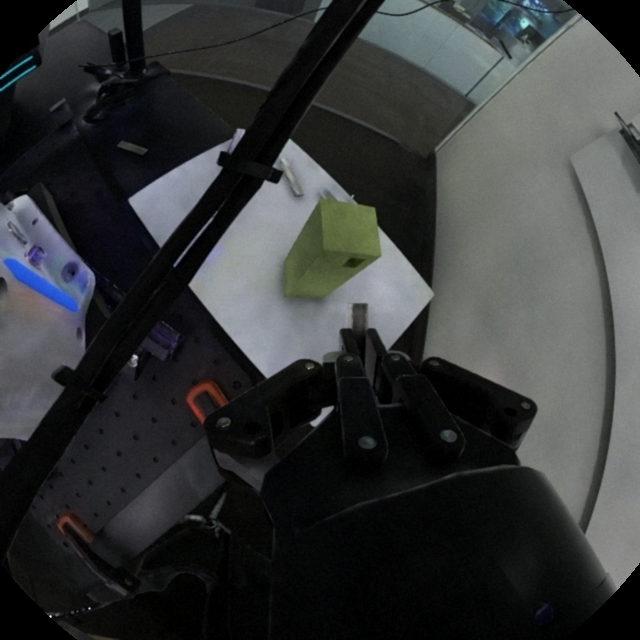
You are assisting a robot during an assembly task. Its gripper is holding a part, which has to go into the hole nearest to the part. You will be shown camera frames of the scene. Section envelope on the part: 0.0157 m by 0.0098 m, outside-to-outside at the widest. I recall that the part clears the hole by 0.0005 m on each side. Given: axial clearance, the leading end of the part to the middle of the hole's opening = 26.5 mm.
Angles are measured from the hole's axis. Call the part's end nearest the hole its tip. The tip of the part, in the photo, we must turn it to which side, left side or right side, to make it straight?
left

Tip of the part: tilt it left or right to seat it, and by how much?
Left by 5°
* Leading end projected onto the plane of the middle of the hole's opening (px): (353, 263)
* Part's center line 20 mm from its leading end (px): (356, 335)

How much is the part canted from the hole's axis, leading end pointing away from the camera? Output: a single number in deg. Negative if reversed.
-10
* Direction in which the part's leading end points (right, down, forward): [0.01, -1.00, -0.02]
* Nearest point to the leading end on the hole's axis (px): (356, 303)
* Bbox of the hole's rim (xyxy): [340, 257, 366, 268]
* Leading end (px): (356, 303)
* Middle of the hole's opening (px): (353, 263)

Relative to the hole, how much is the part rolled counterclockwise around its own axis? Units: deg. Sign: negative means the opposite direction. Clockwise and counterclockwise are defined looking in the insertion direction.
9

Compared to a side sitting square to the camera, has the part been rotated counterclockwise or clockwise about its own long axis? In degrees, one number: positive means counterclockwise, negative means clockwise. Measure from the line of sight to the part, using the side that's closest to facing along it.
-17
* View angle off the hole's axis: 69 degrees
